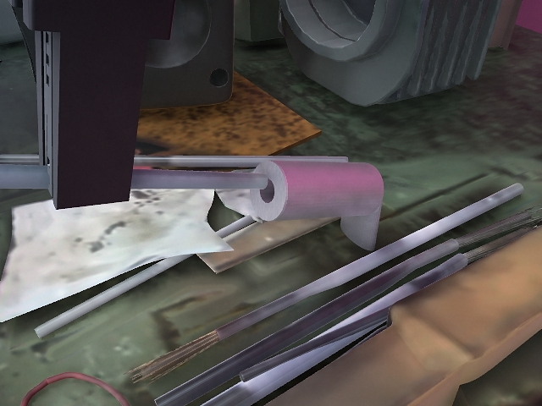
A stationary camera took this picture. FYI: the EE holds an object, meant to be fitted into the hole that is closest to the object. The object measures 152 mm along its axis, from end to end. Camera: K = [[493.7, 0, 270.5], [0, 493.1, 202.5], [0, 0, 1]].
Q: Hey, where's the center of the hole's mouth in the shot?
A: [267, 190]

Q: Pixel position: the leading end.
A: [263, 181]

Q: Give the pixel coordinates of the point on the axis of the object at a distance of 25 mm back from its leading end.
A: [186, 180]

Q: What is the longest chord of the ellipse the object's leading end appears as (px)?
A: 16

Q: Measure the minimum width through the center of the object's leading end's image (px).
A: 10

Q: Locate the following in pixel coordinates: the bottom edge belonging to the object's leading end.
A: [263, 189]

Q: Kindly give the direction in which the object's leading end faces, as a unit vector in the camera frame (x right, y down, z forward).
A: [0.79, -0.02, 0.61]

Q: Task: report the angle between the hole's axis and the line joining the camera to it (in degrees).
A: 53

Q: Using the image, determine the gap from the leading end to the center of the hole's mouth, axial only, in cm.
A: 0.1

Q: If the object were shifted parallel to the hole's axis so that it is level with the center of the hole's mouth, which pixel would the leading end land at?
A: [265, 181]

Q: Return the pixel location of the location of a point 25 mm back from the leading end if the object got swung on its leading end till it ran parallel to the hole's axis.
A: [186, 181]

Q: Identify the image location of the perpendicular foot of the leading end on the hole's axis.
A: [264, 190]

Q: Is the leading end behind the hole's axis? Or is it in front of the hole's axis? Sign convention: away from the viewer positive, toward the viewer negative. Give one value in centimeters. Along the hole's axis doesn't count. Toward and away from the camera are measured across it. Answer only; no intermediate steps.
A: 0.1
